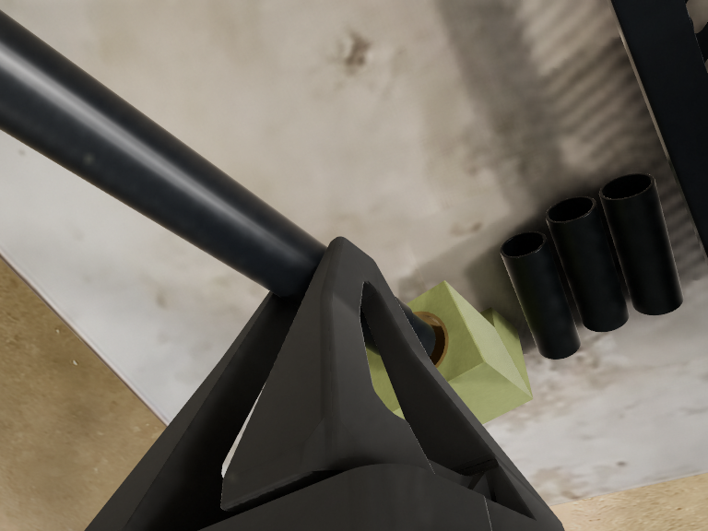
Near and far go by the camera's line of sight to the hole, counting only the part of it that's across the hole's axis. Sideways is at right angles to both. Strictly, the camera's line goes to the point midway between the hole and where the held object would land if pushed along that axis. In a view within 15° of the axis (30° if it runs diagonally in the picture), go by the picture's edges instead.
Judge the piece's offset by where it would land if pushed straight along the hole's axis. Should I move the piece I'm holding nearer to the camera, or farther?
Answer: I should move it farther.
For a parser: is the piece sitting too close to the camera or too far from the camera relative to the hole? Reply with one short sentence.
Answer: It is too close to the camera.
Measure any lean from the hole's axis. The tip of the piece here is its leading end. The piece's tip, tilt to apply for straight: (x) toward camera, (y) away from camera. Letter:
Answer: y
